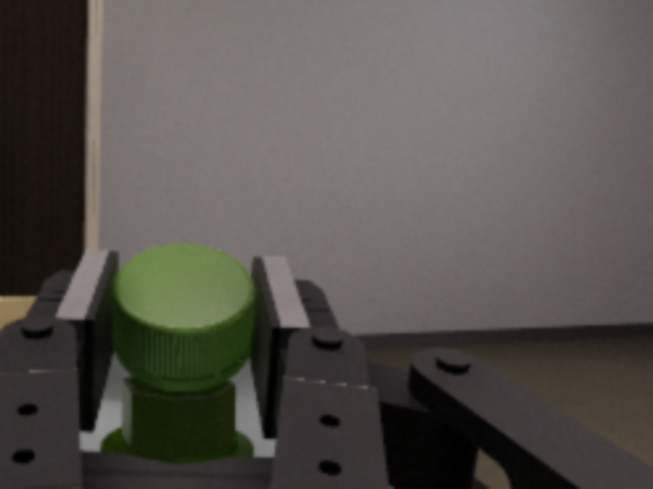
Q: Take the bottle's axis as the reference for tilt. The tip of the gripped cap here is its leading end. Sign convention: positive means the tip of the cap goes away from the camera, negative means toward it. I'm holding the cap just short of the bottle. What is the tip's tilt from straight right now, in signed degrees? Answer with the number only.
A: 30.6
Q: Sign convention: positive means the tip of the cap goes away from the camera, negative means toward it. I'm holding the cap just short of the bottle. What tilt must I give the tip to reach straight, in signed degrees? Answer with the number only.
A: -30.6
